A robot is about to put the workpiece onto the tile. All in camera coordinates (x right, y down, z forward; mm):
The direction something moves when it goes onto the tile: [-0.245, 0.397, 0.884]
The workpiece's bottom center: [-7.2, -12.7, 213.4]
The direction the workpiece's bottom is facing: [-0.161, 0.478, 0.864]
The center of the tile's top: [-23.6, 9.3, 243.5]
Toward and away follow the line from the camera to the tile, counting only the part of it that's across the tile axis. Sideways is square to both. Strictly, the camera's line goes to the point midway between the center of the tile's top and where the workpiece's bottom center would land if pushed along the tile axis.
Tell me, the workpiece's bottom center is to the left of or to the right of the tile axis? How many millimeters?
3.8 mm right
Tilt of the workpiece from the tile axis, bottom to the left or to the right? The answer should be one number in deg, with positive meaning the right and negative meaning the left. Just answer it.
+6
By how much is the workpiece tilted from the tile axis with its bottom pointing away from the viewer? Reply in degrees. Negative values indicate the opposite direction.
-3
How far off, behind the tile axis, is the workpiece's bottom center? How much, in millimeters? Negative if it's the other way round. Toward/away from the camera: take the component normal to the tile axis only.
+9.7
